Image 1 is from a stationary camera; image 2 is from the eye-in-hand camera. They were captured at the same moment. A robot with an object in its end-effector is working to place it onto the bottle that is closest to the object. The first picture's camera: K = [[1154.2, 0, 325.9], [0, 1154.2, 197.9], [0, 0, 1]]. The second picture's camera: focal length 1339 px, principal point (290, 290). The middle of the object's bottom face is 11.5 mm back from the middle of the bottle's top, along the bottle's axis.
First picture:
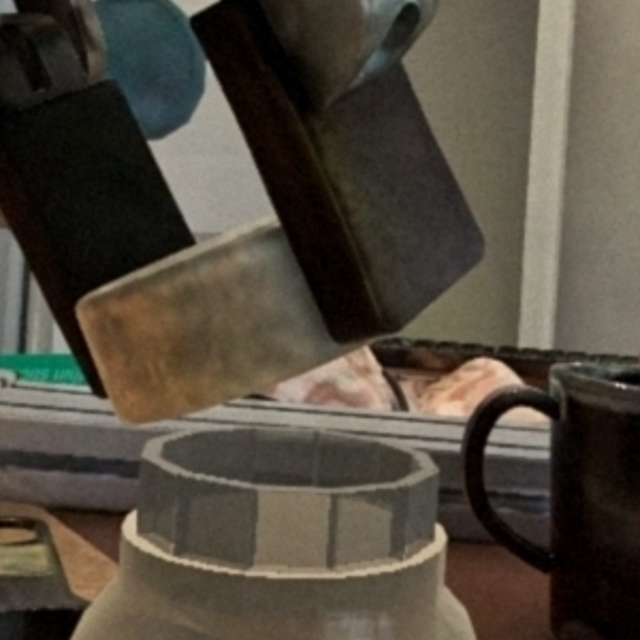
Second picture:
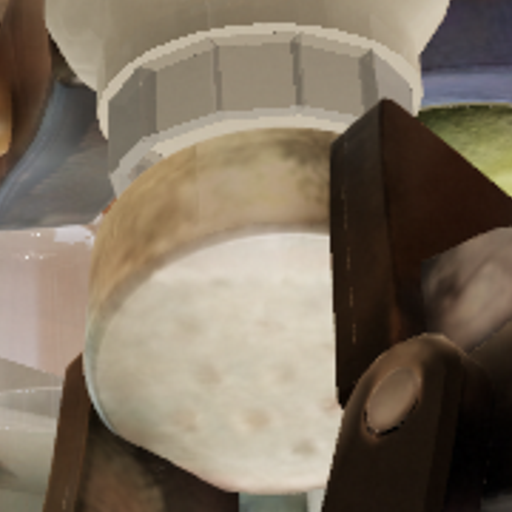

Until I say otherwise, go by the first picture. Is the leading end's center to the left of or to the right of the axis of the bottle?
left
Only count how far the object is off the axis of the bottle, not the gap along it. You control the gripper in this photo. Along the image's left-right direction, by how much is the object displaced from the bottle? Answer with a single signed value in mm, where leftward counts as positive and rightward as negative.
+2 mm
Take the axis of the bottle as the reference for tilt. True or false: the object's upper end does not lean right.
true
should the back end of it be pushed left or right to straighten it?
right
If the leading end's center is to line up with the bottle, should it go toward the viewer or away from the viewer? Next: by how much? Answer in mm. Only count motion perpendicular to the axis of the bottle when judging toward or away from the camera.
0 mm
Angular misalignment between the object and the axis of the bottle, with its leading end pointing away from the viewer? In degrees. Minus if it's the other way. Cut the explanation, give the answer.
1
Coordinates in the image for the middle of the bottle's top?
(289, 454)
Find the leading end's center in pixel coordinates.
(282, 356)
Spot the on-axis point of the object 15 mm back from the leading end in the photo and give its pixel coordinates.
(236, 239)
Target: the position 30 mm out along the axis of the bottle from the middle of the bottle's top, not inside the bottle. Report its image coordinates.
(305, 202)
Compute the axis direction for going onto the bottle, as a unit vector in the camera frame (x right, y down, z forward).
[-0.06, 1.00, -0.01]
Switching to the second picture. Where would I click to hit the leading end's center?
(275, 268)
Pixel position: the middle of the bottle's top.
(265, 179)
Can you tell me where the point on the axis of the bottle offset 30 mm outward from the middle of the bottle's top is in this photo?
(285, 436)
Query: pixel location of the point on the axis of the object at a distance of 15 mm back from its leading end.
(283, 371)
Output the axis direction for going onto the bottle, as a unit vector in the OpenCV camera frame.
[-0.08, -0.94, 0.34]
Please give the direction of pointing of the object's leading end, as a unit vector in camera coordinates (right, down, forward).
[-0.06, -0.71, 0.70]
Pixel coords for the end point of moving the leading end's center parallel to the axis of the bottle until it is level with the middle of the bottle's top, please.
(267, 173)
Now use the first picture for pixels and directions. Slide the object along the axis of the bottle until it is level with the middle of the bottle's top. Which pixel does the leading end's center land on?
(276, 453)
